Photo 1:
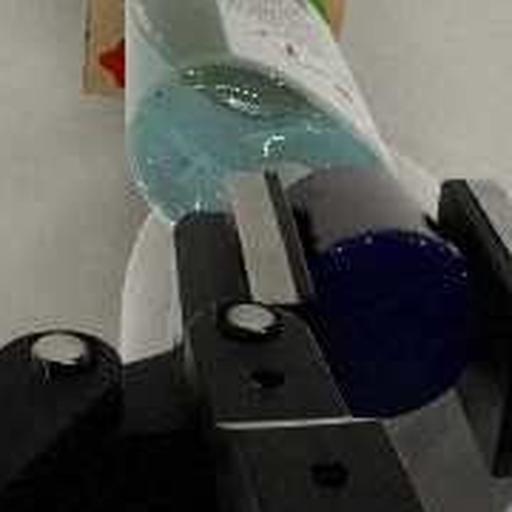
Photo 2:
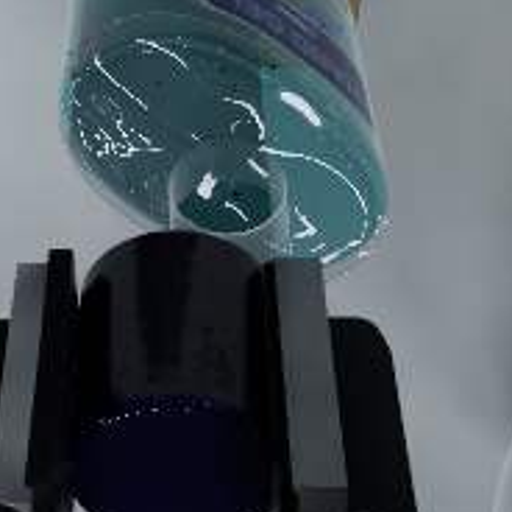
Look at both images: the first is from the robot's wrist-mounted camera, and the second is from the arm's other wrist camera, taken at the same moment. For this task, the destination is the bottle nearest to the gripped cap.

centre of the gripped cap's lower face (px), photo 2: (177, 301)
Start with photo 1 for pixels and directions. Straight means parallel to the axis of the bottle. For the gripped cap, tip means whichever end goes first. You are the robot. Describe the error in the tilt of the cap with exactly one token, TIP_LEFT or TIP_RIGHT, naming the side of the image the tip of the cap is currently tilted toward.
TIP_LEFT
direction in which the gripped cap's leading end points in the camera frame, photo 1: [0.01, -0.24, 0.97]
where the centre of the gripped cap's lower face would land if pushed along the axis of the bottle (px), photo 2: (177, 208)
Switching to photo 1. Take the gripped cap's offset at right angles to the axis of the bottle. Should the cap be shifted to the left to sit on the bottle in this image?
Yes
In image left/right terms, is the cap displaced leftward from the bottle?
No
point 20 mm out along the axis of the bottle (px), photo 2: (230, 283)
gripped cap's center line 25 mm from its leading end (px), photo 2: (175, 467)
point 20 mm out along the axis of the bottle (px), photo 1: (295, 273)
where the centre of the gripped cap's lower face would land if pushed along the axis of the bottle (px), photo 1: (323, 188)
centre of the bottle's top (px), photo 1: (278, 208)
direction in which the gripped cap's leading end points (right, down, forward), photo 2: [0.06, -0.57, 0.82]
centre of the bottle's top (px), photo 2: (226, 187)
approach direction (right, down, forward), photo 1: [0.02, -0.35, 0.94]
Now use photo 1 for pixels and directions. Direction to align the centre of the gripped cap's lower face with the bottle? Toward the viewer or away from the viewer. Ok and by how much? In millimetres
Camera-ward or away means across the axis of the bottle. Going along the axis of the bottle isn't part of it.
away, 1 mm
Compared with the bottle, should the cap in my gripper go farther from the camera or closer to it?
It should go farther from the camera.
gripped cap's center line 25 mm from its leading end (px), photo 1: (381, 325)
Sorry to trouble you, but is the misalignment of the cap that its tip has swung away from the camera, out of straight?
Yes
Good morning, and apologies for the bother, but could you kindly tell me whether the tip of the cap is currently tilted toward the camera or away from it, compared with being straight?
Away
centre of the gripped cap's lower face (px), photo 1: (343, 248)
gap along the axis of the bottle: 19 mm
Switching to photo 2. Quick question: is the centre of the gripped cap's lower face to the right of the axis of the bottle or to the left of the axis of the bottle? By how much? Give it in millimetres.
left, 6 mm
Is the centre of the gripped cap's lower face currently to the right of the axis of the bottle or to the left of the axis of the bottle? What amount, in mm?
left, 6 mm
